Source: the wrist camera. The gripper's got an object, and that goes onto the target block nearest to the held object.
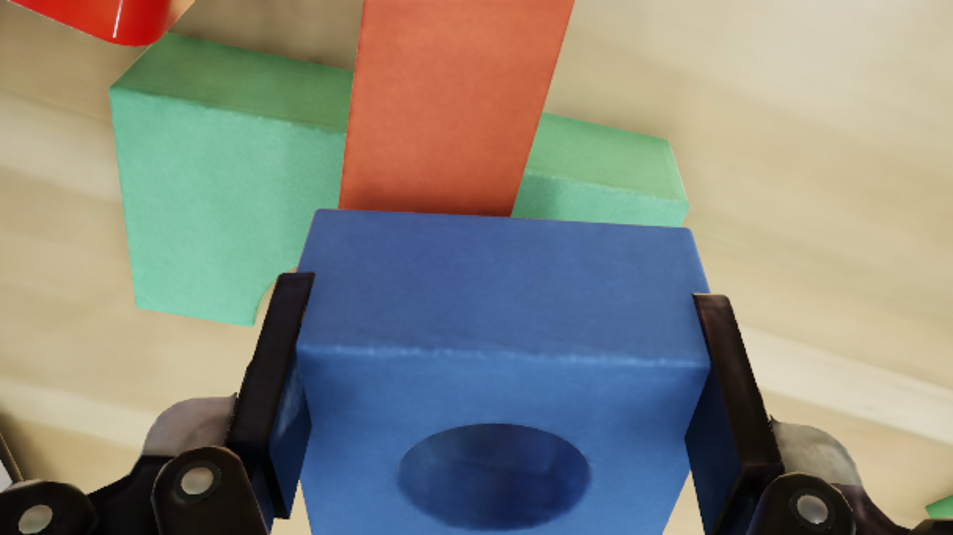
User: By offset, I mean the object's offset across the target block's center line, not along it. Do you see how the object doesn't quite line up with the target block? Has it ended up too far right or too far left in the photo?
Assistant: It's ended up too far right.
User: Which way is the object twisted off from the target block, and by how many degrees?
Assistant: Counterclockwise, 8.0°
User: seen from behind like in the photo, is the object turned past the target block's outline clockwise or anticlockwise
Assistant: anticlockwise
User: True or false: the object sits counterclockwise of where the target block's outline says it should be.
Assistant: True.
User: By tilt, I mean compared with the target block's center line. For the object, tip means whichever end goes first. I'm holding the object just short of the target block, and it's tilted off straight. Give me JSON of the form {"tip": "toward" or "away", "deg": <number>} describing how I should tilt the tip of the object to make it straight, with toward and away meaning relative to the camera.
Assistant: {"tip": "away", "deg": 3.4}
